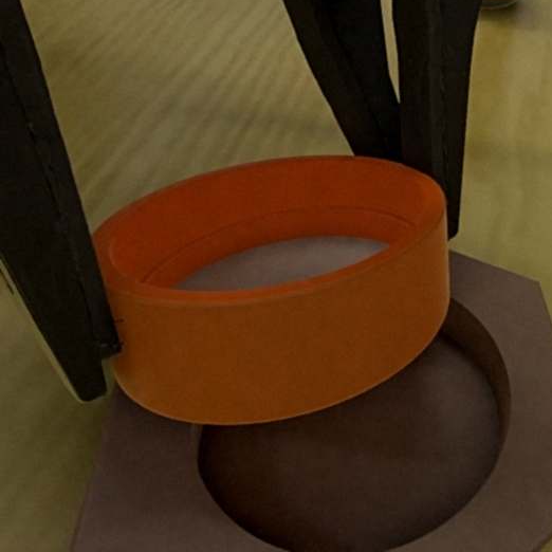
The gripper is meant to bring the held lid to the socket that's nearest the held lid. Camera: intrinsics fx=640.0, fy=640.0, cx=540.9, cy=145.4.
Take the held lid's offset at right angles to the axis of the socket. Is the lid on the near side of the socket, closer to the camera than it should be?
No
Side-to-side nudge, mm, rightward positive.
11.0 mm
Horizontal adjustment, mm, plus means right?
11.0 mm
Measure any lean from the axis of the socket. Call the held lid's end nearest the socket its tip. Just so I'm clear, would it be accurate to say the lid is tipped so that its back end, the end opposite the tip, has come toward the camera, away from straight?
No
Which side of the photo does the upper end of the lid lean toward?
The left.
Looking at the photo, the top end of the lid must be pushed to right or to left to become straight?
right
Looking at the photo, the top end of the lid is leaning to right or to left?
left
